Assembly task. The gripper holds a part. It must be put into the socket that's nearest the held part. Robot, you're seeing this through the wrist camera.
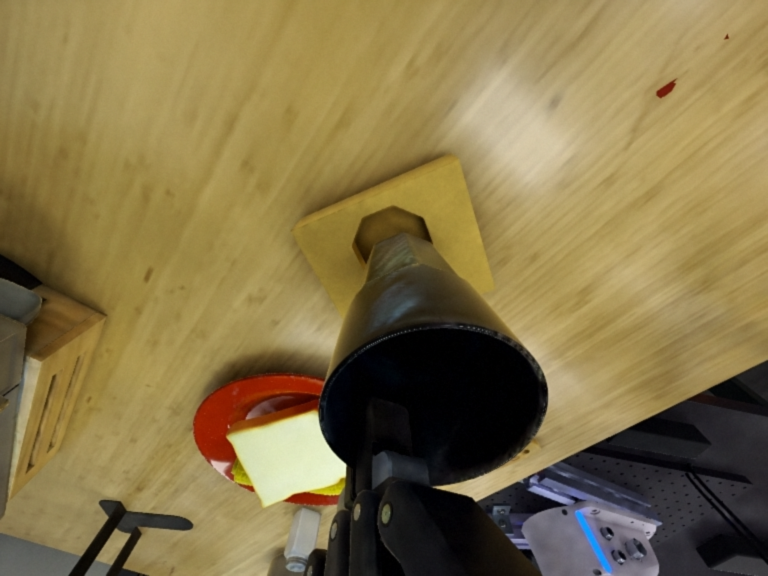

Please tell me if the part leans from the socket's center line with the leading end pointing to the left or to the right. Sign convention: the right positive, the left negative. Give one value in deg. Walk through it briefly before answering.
Leading end at (402, 268)
50 mm back along its center line: (409, 301)
If it were straight, that would be at (403, 306)
The difference has a component of 5.3 px to the right
At about 1.73 px/mm, that's 5.3 / 1.73 = 3.1 mm
Its tail end leans asin(3.1 / 50) = 4° that way, so its leading end points to the left
=> -4
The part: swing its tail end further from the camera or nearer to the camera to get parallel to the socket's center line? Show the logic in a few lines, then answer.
Leading end at (402, 268)
50 mm back along its center line: (409, 301)
If it were straight, that would be at (403, 306)
The difference has a component of 4.2 px nearer to the camera
At about 1.45 px/mm, that's 4.2 / 1.45 = 2.9 mm
Its tail end leans asin(2.9 / 50) = 3° that way, so its leading end points further from the camera
=> Further
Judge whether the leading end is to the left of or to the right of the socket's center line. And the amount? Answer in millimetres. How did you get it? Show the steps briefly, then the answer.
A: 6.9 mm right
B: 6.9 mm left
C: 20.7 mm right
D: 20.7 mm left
Leading end at (402, 268), socket at (392, 246)
Gap along the axis ≈ 6.9 mm
Pushed straight in, it lands at (402, 264)
Its miss has a component of 9.4 px to the right
Scale that way ≈ 1.36 px/mm
Offset = 9.4 / 1.36 = 6.9 mm
=> A
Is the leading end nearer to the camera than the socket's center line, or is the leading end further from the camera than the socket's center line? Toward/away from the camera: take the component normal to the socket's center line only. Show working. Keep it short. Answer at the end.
Leading end at (402, 268), socket at (392, 246)
Gap along the axis ≈ 6.9 mm
Pushed straight in, it lands at (402, 264)
Its miss has a component of 17.8 px further from the camera
Scale that way ≈ 1.25 px/mm
Offset = 17.8 / 1.25 = 14.2 mm
=> Further
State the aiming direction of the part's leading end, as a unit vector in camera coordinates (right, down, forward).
[-0.02, -0.45, 0.89]
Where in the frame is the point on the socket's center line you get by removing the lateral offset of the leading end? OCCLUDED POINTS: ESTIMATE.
(392, 250)
